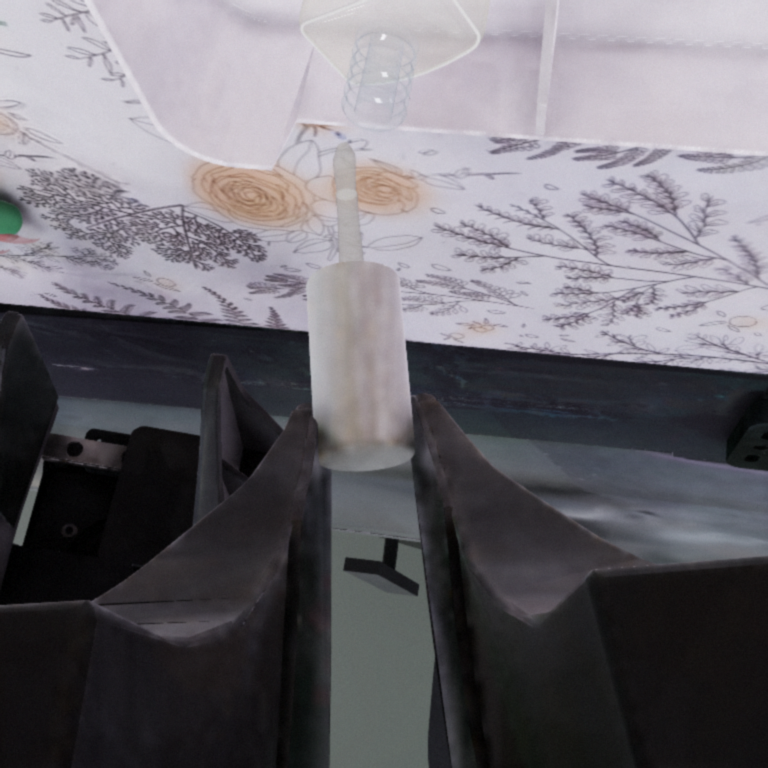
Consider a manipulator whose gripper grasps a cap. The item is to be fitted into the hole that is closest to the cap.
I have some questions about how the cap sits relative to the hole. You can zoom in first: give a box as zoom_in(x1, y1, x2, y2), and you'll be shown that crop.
zoom_in(210, 40, 480, 310)
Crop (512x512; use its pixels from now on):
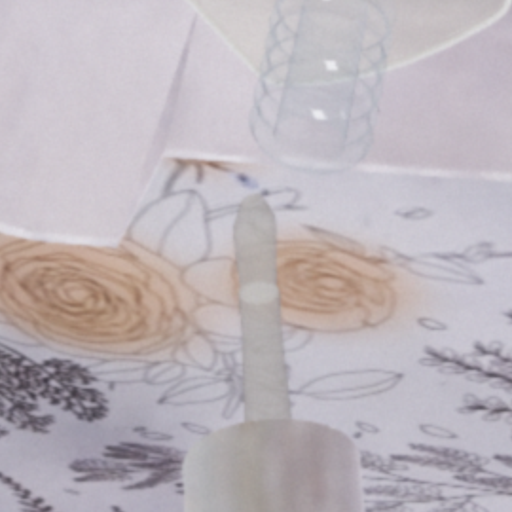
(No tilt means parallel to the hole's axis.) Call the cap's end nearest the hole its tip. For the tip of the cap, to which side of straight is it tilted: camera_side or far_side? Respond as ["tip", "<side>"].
["tip", "far_side"]
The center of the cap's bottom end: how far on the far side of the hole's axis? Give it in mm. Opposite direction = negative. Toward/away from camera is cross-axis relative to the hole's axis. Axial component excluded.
+4.9
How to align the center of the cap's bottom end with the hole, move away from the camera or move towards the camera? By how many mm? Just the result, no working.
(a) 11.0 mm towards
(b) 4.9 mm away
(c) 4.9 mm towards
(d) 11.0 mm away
c
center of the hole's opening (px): [309, 140]
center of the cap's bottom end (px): [252, 200]
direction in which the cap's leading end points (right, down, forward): [-0.08, -0.93, 0.35]
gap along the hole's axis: 4.3 mm
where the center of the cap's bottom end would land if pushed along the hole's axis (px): [260, 161]
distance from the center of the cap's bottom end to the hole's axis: 6.3 mm
